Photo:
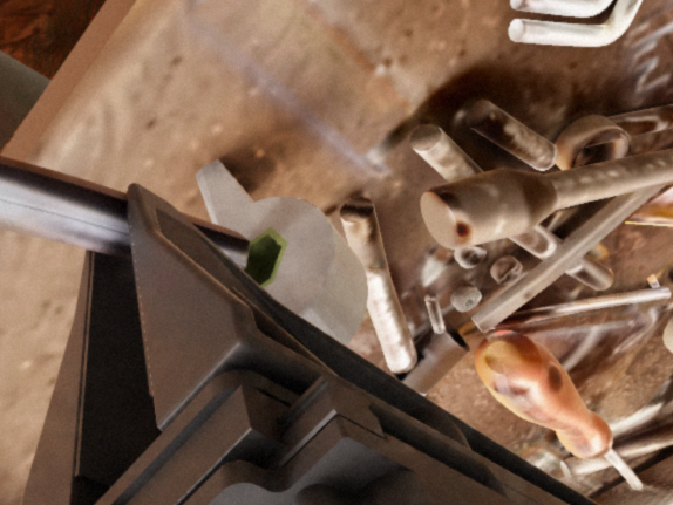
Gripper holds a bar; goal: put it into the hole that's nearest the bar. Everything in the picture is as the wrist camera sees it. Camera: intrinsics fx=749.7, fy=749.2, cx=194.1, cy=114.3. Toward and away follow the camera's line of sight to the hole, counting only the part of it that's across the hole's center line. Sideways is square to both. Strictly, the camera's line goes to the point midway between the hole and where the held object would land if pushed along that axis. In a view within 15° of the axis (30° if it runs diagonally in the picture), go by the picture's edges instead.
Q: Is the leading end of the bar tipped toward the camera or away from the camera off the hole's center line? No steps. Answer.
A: away
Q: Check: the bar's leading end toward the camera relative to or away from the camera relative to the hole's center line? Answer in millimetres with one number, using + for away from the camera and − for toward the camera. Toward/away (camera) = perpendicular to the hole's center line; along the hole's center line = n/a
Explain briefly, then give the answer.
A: Leading end at (236, 258), hole at (255, 265)
Gap along the axis ≈ 2.5 mm
Pushed straight in, it lands at (241, 263)
Its miss has a component of 11.0 px away from the camera
Scale that way ≈ 2.53 px/mm
Offset = 11.0 / 2.53 = 4.3 mm
Final answer: 4.3
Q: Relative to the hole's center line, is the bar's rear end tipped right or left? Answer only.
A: left
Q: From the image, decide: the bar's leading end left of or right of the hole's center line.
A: left
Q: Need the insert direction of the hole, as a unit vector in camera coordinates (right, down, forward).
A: [0.54, 0.64, 0.54]
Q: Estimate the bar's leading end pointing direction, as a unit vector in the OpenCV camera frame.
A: [0.68, 0.30, 0.67]
